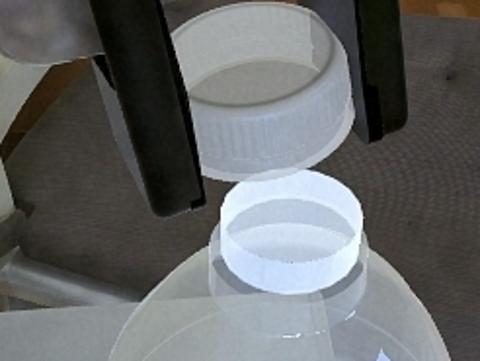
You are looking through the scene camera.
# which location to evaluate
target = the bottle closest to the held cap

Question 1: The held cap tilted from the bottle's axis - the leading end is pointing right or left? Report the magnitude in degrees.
right, 8.2 deg

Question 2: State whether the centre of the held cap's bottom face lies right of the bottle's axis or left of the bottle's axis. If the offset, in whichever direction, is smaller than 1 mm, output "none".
left

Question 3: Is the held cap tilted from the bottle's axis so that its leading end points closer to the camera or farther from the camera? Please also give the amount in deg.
farther, 5.2 deg

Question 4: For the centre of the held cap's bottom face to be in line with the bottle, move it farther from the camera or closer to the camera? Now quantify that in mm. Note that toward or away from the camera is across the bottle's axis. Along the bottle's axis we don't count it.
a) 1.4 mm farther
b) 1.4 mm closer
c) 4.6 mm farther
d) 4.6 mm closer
b

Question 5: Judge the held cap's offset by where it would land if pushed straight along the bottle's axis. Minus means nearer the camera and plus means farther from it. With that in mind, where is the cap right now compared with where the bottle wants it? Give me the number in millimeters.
+1.4 mm
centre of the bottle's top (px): [292, 212]
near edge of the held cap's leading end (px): [255, 182]
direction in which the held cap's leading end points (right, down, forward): [0.03, 0.77, 0.64]
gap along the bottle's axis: 17.1 mm
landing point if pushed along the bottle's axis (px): [256, 204]
